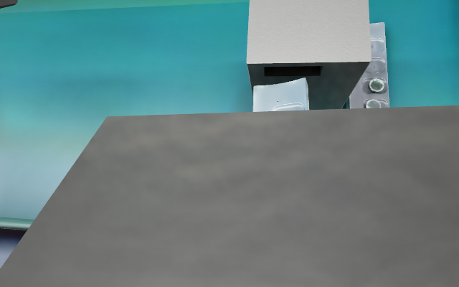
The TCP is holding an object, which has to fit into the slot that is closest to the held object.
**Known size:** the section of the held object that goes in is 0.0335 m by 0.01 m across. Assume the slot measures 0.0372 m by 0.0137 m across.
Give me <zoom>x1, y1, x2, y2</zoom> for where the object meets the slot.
<zoom>210, 30, 350, 170</zoom>
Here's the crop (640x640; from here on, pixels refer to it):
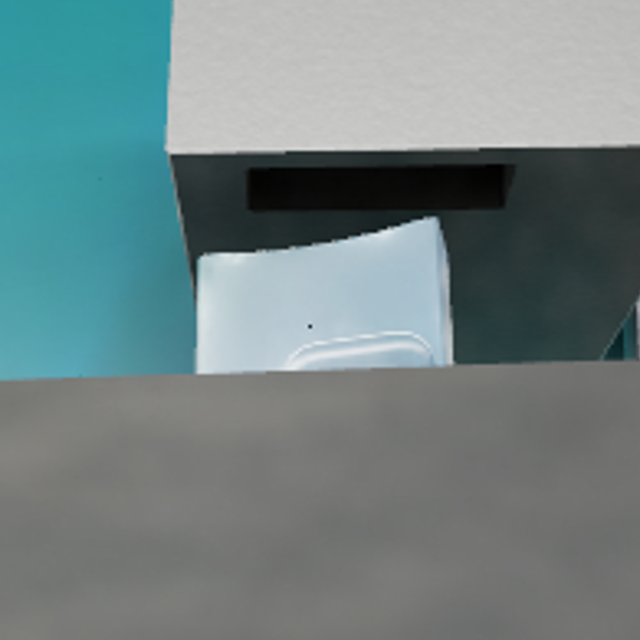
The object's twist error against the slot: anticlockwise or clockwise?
The twist error is anticlockwise.
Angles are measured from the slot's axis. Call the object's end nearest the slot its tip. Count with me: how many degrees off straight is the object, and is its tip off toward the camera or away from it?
8 degrees, away from the camera.
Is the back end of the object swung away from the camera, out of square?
No
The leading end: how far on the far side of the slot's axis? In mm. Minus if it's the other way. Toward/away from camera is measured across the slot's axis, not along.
-2.7
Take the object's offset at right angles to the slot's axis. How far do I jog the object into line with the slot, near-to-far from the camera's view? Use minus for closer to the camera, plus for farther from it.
+2.7 mm
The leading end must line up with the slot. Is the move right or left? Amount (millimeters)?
7.6 mm right
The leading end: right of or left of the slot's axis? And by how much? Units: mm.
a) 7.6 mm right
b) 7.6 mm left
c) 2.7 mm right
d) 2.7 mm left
b
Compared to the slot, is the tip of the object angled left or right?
Left.
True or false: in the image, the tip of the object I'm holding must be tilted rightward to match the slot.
True
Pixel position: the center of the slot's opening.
[376, 189]
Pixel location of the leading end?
[321, 253]
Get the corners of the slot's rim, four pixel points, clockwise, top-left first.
[244, 168], [518, 164], [503, 209], [247, 211]
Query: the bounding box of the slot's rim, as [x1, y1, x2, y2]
[244, 164, 518, 211]
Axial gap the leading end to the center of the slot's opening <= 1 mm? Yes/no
No
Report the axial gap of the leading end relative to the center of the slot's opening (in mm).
11.1
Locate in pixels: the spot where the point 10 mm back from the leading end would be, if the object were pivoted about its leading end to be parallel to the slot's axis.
[319, 320]
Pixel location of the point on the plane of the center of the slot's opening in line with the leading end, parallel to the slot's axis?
[322, 181]
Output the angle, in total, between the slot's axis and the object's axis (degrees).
8
